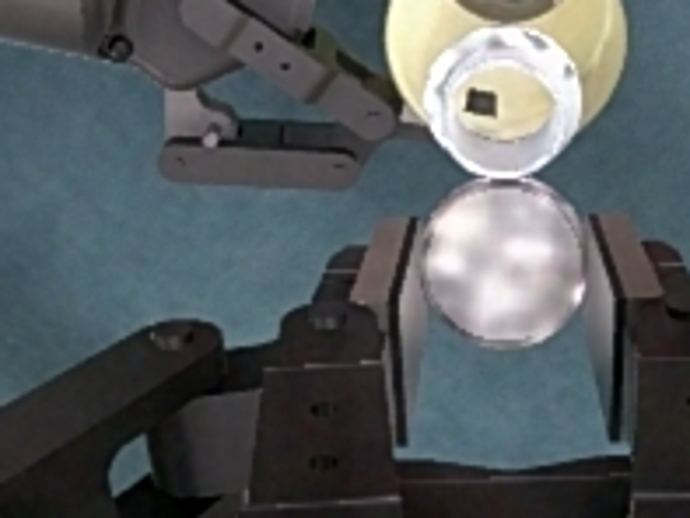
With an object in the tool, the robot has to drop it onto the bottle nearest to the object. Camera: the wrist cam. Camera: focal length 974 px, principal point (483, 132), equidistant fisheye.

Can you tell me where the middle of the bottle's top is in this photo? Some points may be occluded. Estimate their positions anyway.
(502, 120)
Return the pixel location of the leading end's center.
(504, 256)
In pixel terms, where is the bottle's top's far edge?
(502, 180)
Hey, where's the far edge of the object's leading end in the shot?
(503, 338)
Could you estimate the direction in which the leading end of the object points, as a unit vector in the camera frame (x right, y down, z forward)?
[0.02, 0.02, 1.00]
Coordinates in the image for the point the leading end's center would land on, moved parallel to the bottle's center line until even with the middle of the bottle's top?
(504, 180)
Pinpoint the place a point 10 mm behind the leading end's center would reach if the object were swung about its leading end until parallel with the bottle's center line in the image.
(504, 286)
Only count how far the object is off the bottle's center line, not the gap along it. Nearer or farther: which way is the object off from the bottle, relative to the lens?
Farther
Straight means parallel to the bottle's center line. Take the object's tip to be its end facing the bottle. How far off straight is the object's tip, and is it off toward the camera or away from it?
22°, away from the camera
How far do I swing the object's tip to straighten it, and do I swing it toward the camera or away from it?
22°, toward the camera
